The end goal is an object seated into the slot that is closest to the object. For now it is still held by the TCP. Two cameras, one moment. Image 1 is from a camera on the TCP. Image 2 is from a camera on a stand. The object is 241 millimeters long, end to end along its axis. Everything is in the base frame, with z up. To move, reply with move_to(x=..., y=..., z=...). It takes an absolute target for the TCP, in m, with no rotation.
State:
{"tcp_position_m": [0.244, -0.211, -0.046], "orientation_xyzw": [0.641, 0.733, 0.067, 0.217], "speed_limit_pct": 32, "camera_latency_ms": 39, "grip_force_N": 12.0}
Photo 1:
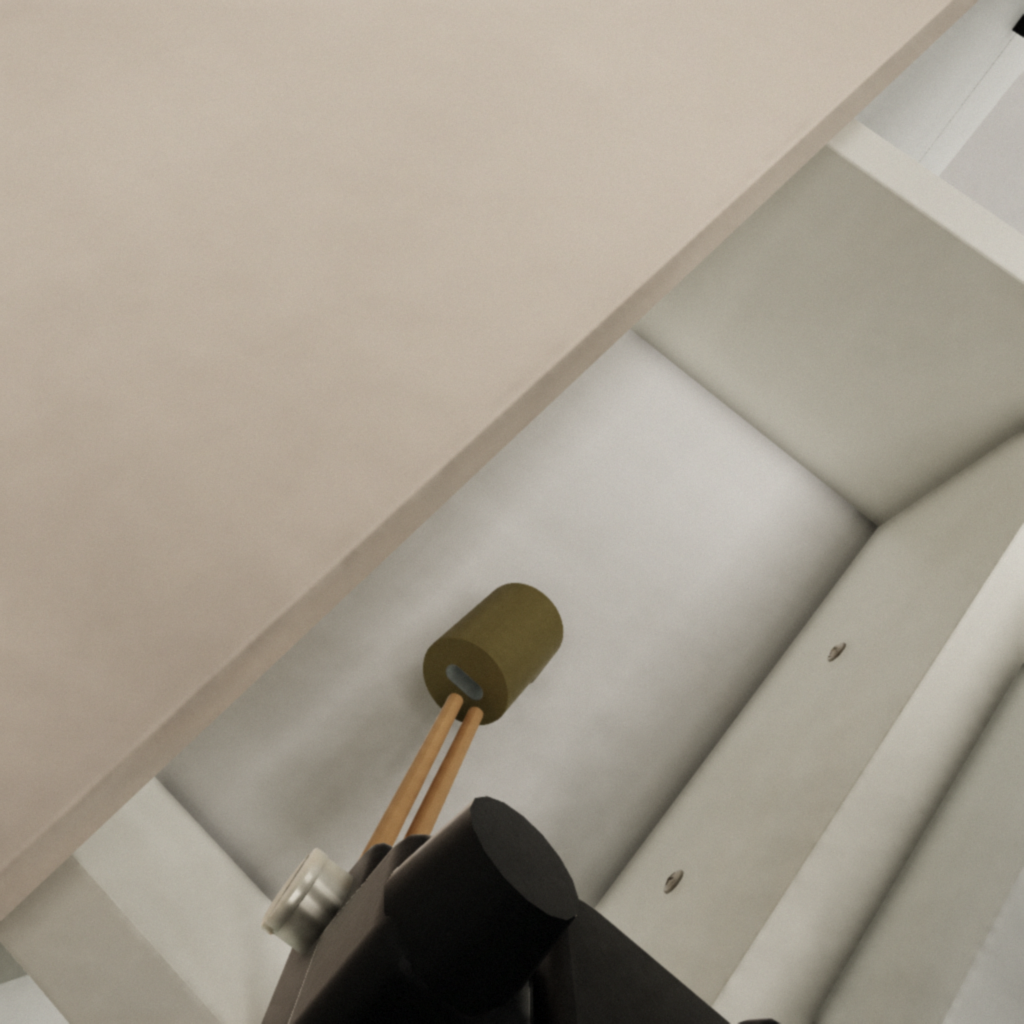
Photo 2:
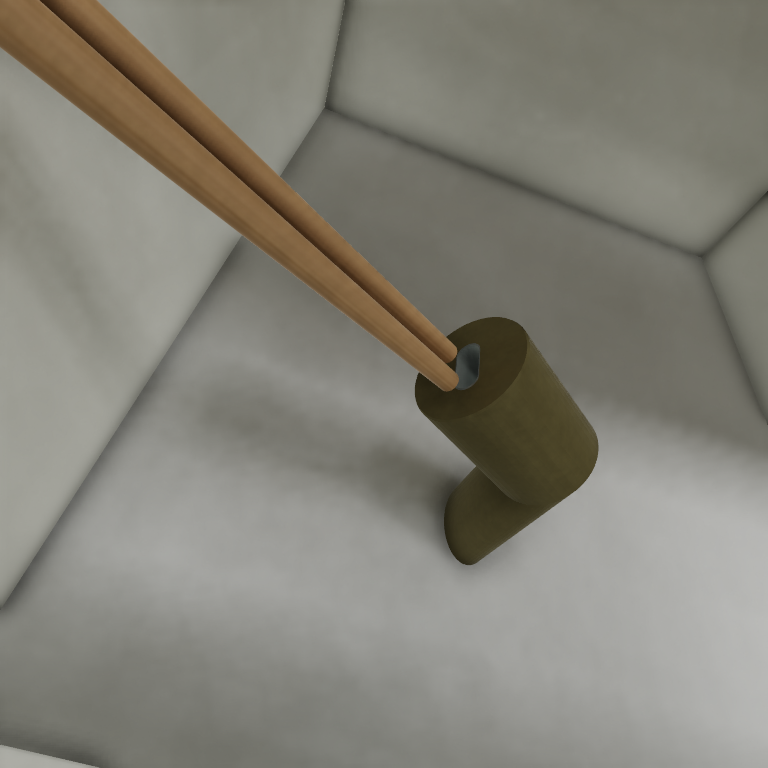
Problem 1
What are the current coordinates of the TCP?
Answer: [0.244, -0.211, -0.046]
